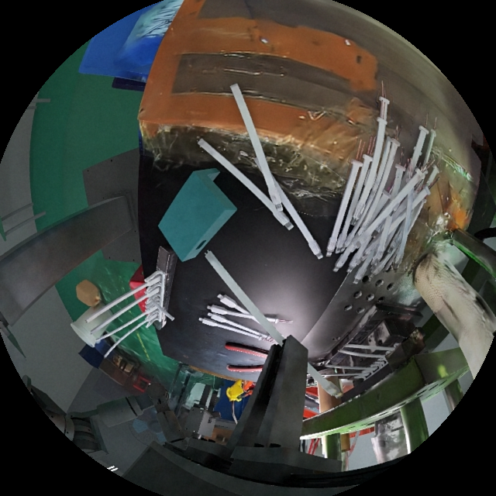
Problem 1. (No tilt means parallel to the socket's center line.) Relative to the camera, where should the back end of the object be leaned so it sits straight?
Away from the camera
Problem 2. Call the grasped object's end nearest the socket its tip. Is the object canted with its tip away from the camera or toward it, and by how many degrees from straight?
Tip away from the camera, 5°
